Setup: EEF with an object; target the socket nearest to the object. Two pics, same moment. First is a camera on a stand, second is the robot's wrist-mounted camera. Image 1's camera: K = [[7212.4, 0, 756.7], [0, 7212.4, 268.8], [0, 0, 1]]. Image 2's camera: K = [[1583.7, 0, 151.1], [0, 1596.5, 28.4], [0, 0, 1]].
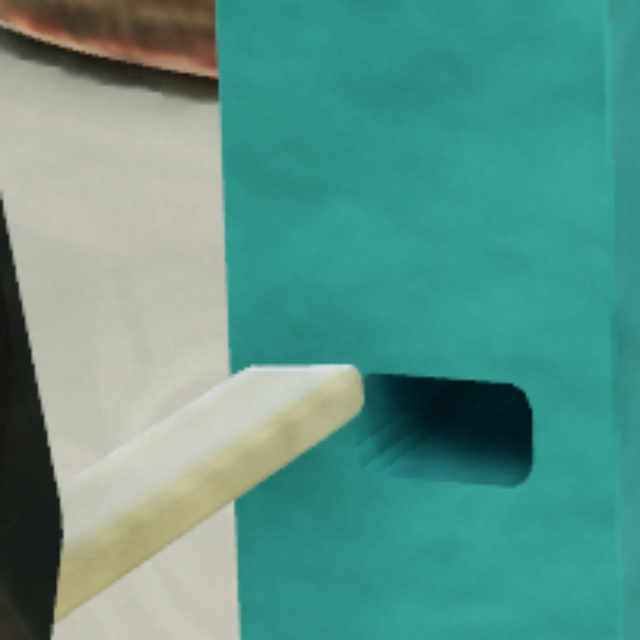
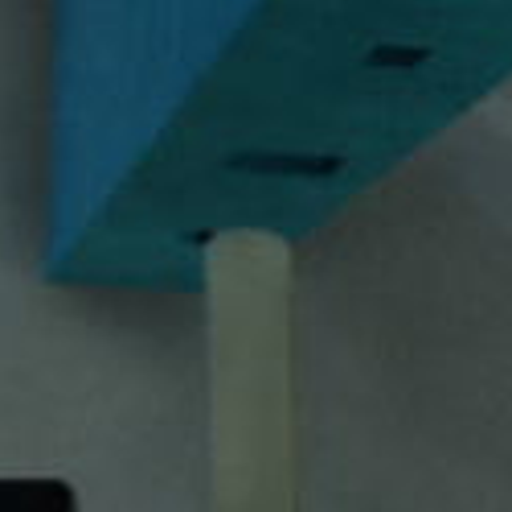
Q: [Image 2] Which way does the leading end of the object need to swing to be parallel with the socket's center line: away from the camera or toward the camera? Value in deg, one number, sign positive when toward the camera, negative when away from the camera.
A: 0
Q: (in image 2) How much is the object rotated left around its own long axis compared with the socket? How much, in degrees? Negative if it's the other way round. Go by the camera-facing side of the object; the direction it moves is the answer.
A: +5
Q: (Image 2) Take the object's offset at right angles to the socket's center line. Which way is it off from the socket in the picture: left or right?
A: Left
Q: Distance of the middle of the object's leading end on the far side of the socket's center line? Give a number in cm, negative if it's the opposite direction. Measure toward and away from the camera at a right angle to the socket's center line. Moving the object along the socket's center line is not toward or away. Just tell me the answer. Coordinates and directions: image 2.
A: -0.68
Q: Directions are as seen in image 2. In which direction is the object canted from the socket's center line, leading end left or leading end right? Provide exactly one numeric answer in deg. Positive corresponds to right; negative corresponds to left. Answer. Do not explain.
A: 0
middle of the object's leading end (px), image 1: (310, 384)
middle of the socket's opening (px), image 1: (442, 429)
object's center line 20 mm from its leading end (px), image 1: (194, 462)
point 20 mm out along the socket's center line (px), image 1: (331, 509)
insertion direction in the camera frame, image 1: [0.33, -0.24, 0.91]
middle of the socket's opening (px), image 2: (282, 163)
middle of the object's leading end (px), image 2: (247, 231)
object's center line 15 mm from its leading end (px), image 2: (249, 372)
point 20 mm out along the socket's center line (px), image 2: (284, 340)
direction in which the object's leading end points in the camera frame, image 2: [0.01, -0.93, 0.37]
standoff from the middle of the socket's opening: 0.95 cm
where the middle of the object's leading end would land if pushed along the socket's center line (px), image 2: (246, 146)
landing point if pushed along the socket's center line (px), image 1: (364, 349)
